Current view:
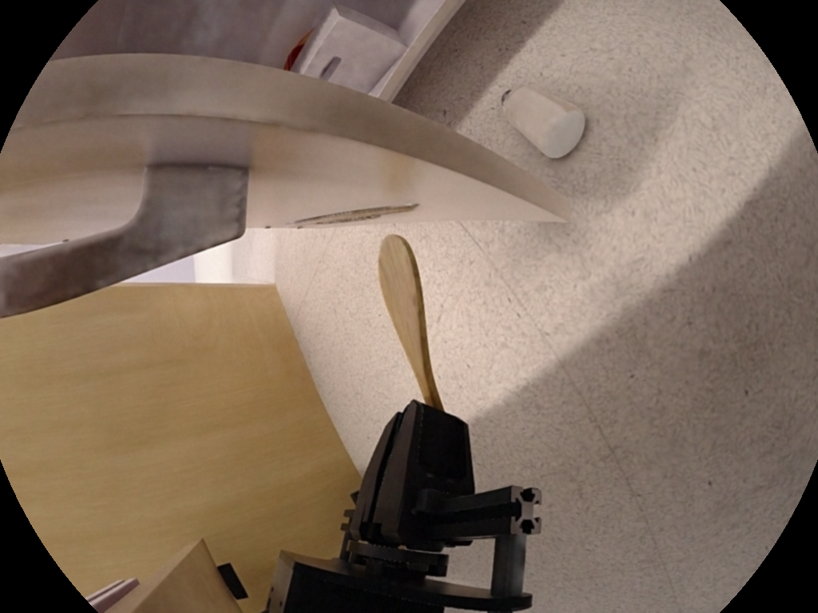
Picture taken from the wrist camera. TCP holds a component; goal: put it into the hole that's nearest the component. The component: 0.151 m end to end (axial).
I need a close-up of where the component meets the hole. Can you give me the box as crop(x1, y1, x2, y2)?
crop(50, 0, 560, 510)
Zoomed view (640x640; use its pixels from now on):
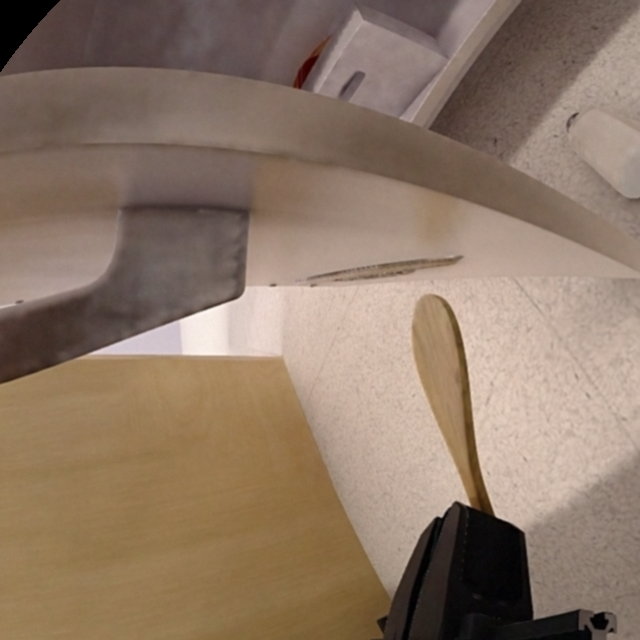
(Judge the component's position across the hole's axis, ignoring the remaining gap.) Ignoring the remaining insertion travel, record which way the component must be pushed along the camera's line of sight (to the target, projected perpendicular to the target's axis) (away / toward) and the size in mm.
Toward, 16.1 mm
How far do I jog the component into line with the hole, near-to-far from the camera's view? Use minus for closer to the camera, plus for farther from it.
-16.1 mm
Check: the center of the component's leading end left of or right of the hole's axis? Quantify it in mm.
right, 4.9 mm
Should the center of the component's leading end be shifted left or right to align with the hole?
left
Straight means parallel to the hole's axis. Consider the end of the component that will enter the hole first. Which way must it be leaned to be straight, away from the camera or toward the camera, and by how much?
Toward the camera, 21°
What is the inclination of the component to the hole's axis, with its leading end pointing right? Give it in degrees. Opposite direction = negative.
1
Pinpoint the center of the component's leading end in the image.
(422, 301)
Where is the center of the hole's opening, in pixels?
(347, 90)
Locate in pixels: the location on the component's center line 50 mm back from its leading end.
(451, 396)
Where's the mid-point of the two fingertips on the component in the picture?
(467, 524)
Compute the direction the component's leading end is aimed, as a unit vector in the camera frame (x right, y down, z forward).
[-0.25, -0.82, 0.51]
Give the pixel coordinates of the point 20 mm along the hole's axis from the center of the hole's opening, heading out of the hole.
(352, 107)
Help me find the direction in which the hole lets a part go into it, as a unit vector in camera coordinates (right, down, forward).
[-0.30, -0.94, 0.17]
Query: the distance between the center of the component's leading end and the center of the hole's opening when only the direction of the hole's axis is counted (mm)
147.8 mm
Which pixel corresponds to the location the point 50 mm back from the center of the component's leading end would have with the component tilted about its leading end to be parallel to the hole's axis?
(457, 409)
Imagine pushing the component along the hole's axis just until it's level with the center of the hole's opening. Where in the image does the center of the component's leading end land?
(360, 106)
